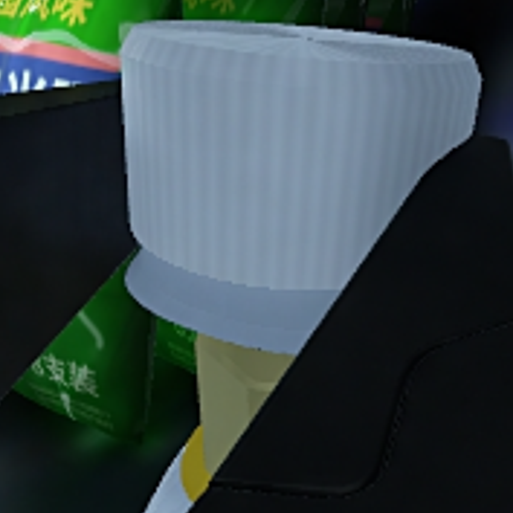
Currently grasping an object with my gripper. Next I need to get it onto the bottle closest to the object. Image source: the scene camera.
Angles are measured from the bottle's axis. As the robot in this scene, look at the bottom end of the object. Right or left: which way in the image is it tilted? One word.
left
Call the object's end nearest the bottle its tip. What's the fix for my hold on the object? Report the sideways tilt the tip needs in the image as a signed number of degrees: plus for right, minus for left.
3°
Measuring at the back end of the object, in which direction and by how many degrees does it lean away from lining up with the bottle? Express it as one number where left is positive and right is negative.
-3°
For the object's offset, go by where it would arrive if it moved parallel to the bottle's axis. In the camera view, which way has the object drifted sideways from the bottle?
To the left
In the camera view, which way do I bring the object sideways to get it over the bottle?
To the right
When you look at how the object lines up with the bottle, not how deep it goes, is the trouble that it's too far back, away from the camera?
No
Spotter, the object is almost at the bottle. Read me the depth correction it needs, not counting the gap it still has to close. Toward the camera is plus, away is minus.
-4.7 mm
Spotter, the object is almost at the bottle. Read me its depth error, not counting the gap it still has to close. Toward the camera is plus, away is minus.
+4.7 mm
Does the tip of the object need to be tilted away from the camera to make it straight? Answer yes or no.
yes
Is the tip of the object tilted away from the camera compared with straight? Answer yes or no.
no
